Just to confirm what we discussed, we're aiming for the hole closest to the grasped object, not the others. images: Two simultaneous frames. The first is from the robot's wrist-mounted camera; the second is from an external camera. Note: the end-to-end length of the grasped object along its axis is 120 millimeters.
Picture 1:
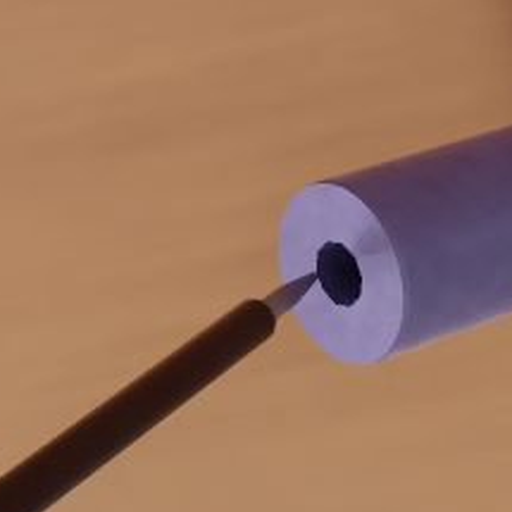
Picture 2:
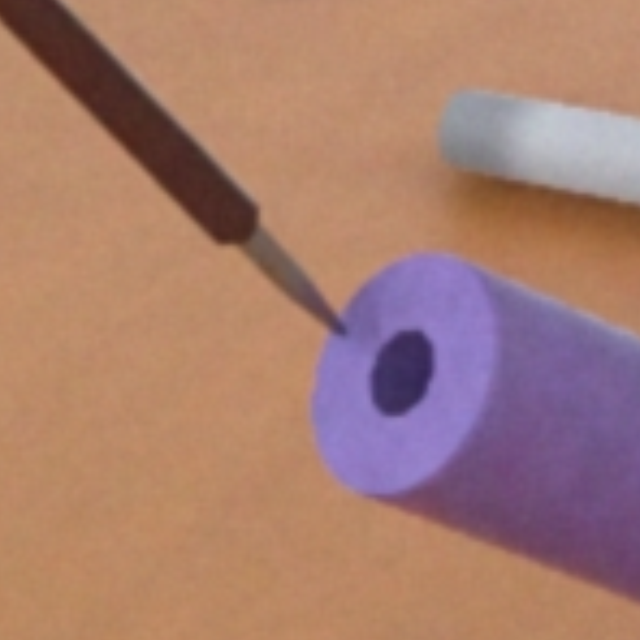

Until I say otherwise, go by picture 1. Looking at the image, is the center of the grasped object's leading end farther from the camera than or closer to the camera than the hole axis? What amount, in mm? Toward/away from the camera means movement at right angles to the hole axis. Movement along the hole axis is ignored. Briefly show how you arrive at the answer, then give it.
Picture 1: leading end at [317, 273], hole at [338, 273]
Picture 2: leading end at [347, 337], hole at [402, 372]
Let g be the gap along the axis, d the offset away from picture 1's camera, and s the offset downward in picture 1
s ≈ -0.6 mm
In picture 1 it looks 1.8 mm out along the axis: 0.78 g + 0.62 d = 1.8
In picture 2 it looks 4.3 mm out along the axis: 0.75 g - 0.52 d - 0.41 s = 4.3
Solving: g = 4.0 mm, d = -2.1 mm
Answer: 2.1 mm closer
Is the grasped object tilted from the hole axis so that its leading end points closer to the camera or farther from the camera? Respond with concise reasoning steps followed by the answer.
If it were straight, the grasped object would be seen about 52° from end-on
It's seen about 33° from end-on
Its tail end leans 52 - 33 = 19° closer to the camera, so its leading end points farther from the camera
Answer: farther
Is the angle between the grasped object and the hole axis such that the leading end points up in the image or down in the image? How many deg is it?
10 deg up
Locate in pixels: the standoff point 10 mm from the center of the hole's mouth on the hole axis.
[255, 301]
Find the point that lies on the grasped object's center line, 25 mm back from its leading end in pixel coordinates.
[180, 375]
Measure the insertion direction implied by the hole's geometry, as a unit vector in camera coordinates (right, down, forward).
[0.80, -0.17, 0.57]
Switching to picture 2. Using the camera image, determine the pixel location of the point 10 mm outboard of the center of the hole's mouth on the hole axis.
[296, 329]
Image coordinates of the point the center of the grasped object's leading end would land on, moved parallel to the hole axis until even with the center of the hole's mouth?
[388, 354]
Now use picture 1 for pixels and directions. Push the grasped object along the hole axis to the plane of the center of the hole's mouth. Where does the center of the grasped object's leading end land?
[350, 263]
